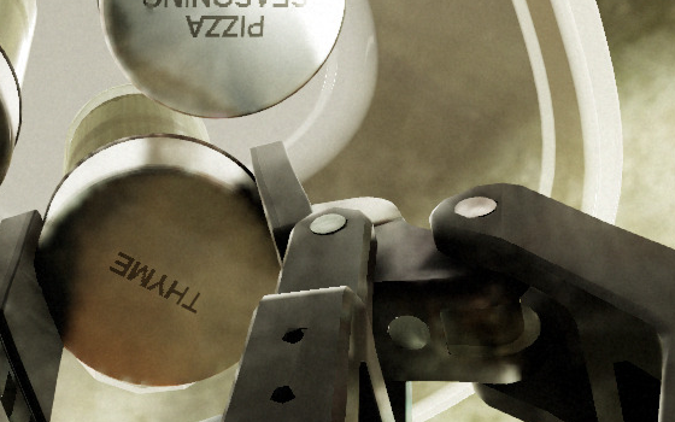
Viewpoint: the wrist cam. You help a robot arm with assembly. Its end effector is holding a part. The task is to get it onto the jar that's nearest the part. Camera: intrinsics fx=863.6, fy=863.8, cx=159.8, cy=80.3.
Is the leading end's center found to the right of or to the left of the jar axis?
Right
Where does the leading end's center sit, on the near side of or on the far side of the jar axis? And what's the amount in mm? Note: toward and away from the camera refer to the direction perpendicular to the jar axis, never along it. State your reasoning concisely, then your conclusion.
Leading end at (159, 243), jar at (154, 318)
Gap along the axis ≈ 5.3 mm
Pushed straight on, it lands at (157, 228)
Its miss has a component of 88.8 px to the near side
Scale that way ≈ 4.32 px/mm
Offset = 88.8 / 4.32 = 20.6 mm
=> 20.6 mm to the near side
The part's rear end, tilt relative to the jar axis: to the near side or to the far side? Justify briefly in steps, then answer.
Leading end at (159, 243)
10 mm back along its center line: (158, 269)
If it were straight, that would be at (163, 272)
The difference has a component of 3.4 px to the near side
At about 4.83 px/mm, that's 3.4 / 4.83 = 0.7 mm
Its rear end leans asin(0.7 / 10) = 4° that way, so its leading end points to the far side
=> Near side
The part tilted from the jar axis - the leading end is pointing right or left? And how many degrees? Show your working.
Leading end at (159, 243)
10 mm back along its center line: (158, 269)
If it were straight, that would be at (163, 272)
The difference has a component of 4.9 px left
At about 5.63 px/mm, that's 4.9 / 5.63 = 0.9 mm
Its rear end leans asin(0.9 / 10) = 5° that way, so its leading end points right
=> 5° right
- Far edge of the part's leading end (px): (171, 345)
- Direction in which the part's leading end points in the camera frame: [0.02, -0.29, 0.96]
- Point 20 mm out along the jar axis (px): (162, 385)
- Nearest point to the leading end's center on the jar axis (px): (156, 335)
